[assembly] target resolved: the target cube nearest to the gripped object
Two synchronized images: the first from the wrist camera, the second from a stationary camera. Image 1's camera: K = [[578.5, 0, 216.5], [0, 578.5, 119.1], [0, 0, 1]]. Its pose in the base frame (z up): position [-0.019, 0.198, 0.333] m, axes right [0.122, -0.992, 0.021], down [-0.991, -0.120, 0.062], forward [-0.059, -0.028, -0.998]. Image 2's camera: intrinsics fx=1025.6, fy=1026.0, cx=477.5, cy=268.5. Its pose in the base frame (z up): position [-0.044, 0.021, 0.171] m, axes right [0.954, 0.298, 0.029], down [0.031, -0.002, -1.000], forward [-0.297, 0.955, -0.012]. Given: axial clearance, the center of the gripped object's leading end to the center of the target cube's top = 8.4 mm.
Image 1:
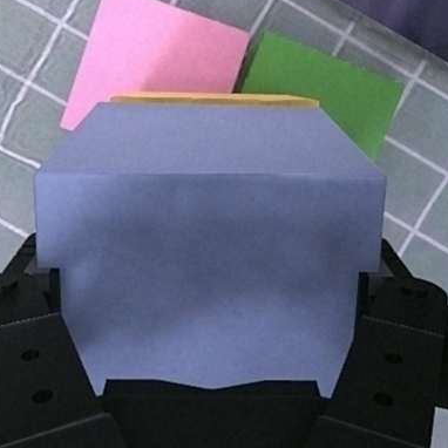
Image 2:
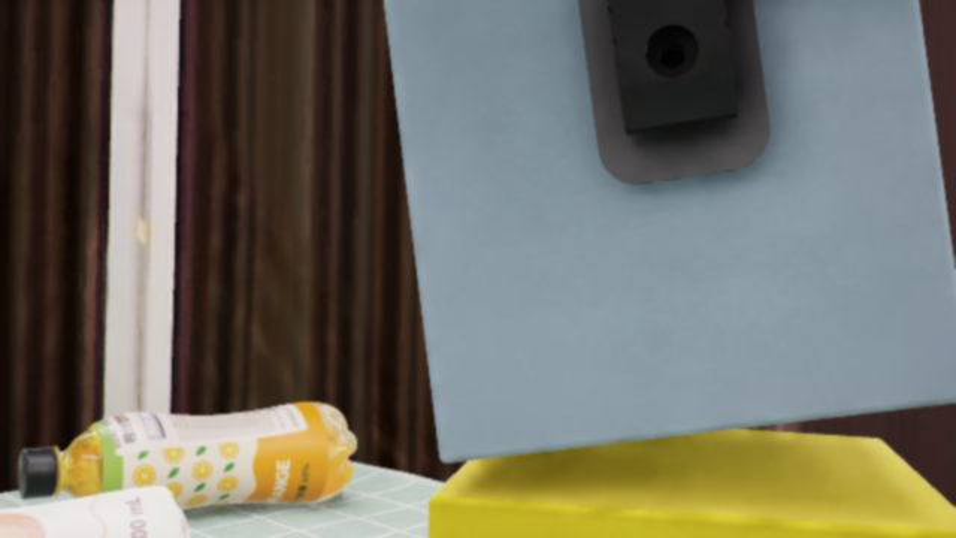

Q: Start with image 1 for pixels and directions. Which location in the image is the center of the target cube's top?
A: (212, 202)
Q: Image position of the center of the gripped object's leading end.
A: (208, 208)
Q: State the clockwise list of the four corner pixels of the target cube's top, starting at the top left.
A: (108, 96), (319, 99), (314, 305), (107, 304)
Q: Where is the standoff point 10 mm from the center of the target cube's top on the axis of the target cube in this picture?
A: (213, 208)
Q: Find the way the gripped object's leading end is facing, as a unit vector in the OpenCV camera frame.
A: [-0.02, -0.23, 0.97]
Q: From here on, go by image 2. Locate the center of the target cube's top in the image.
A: (693, 457)
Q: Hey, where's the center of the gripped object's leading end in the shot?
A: (693, 404)
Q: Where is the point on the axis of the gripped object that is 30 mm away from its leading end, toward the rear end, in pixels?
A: (668, 223)
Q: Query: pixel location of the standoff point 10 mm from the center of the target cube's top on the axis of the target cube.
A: (695, 396)
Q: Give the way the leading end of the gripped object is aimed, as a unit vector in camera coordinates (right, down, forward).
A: [0.13, 0.99, -0.02]
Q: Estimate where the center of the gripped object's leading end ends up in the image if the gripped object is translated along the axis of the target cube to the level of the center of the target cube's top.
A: (692, 455)
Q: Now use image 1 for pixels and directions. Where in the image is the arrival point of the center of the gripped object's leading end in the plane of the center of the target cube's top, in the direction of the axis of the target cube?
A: (207, 203)
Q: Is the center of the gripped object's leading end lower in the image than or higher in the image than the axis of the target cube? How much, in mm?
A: Lower, 0.2 mm
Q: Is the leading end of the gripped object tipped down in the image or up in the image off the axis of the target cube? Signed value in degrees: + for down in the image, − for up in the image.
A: -10
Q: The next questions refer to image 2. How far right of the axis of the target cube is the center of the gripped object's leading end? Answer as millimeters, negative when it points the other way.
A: -0.2
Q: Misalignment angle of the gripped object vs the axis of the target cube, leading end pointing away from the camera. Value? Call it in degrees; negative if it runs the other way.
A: 0
